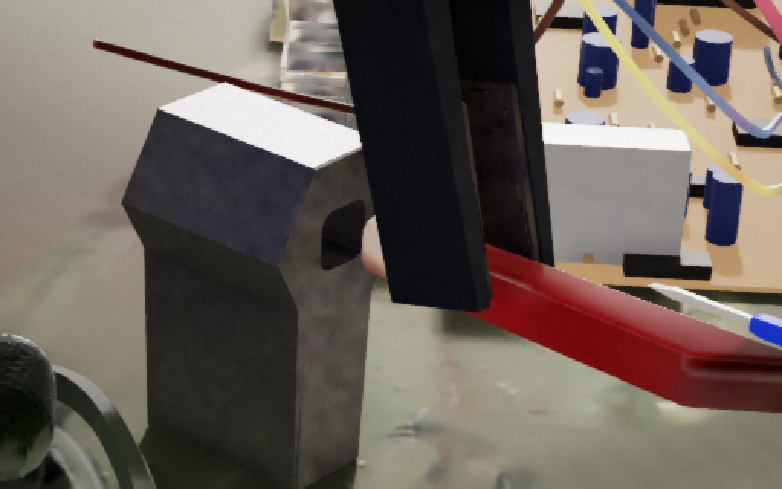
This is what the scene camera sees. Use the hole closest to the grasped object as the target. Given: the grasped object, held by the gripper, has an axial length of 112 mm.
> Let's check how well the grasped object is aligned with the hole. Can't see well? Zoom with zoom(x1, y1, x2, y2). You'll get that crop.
zoom(300, 70, 610, 380)
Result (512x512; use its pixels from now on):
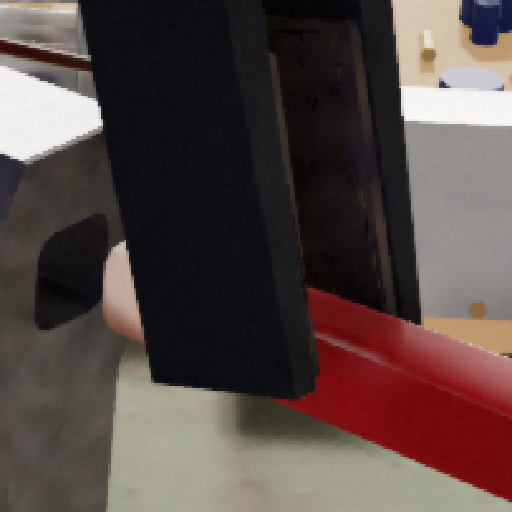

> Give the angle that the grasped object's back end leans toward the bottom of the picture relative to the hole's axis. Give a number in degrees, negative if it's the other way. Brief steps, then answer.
Leading end at x=115, y=277
50 mm back along its center line: x=409, y=388
If it were straight, that would be at x=408, y=394
The difference has a component of 5.3 px toward the top of the picture
At about 7.5 px/mm, that's 5.3 / 7.5 = 0.7 mm
Its back end leans asin(0.7 / 50) = 1° that way, so its leading end points toward the bottom of the picture
Answer: -1
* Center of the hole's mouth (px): x=72, y=272
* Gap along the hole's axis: 6.0 mm
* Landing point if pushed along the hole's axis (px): x=82, y=264
